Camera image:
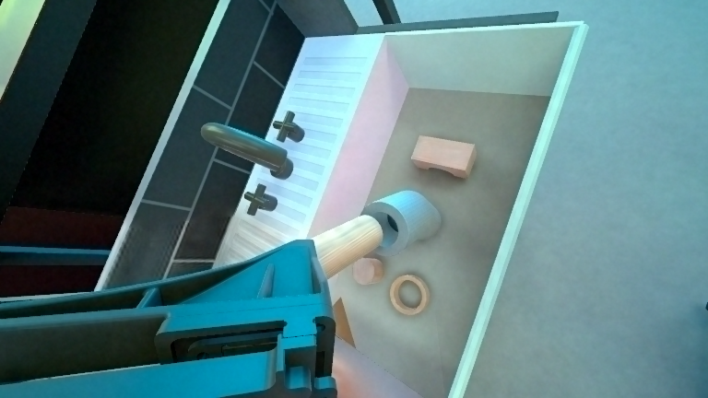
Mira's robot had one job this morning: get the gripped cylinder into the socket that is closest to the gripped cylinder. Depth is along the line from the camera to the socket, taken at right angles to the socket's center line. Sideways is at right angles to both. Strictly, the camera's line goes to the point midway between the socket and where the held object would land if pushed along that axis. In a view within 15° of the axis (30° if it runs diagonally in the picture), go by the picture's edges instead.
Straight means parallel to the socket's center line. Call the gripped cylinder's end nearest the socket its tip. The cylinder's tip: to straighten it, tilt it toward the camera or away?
Away, by 4°.

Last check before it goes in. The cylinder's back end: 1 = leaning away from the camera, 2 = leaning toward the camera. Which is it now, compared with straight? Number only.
1

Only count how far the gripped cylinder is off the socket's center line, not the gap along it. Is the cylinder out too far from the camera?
Yes

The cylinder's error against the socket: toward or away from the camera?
Away
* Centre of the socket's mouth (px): [381, 229]
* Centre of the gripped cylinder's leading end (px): [368, 231]
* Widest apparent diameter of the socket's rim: 36 px
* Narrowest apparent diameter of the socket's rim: 30 px
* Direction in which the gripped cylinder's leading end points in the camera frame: [0.61, -0.22, 0.76]
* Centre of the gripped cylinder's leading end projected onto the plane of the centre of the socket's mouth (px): [372, 229]
